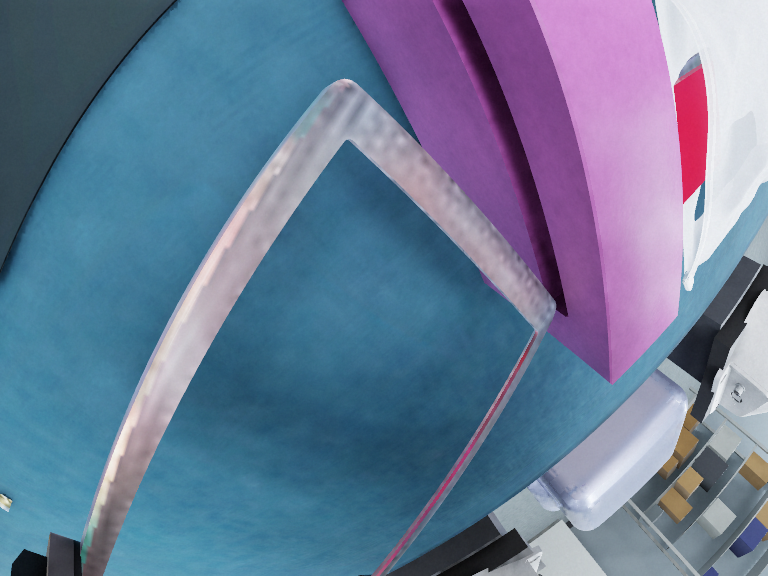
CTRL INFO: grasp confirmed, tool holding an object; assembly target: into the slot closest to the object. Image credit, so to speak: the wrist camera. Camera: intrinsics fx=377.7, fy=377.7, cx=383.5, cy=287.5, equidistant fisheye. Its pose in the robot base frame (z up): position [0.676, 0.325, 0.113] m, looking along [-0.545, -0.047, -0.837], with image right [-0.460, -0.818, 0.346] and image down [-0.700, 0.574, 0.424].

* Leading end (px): x=482, y=218
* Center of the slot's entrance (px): x=521, y=180
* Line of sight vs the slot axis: 61 degrees
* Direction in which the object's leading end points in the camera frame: [0.51, -0.86, 0.10]
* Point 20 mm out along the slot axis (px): x=451, y=229
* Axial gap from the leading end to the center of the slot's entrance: 13 mm
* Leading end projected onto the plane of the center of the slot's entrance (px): x=527, y=186
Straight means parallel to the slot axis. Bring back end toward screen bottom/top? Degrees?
Toward screen top, 24°
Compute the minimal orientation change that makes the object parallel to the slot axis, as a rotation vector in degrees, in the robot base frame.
[-16, 0, -18]
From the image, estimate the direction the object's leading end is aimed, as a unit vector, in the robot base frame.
[0.31, -0.91, -0.27]
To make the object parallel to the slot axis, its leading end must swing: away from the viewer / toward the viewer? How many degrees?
4 degrees toward
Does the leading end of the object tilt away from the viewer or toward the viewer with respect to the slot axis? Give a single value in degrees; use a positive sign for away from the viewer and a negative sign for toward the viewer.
+4
